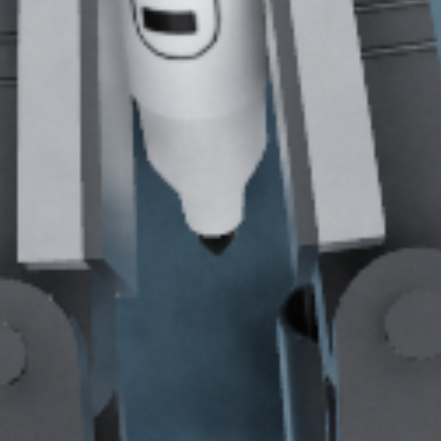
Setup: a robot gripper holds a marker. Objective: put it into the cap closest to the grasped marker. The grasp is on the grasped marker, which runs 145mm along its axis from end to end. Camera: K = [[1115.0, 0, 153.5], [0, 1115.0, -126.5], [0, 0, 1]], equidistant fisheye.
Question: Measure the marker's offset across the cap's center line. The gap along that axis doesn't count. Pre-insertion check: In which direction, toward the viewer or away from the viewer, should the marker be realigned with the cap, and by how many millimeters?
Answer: Away from the viewer, 3 mm
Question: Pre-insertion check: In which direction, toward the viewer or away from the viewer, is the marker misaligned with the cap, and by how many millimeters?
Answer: Toward the viewer, 3 mm
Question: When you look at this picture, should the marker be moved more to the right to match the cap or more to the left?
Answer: right
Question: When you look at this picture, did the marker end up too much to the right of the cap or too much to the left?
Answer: left
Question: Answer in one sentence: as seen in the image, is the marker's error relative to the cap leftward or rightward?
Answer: Its error is leftward.
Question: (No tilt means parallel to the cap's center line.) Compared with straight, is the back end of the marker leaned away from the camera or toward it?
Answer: Toward the camera
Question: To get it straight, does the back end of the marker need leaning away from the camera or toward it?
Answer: Away from the camera
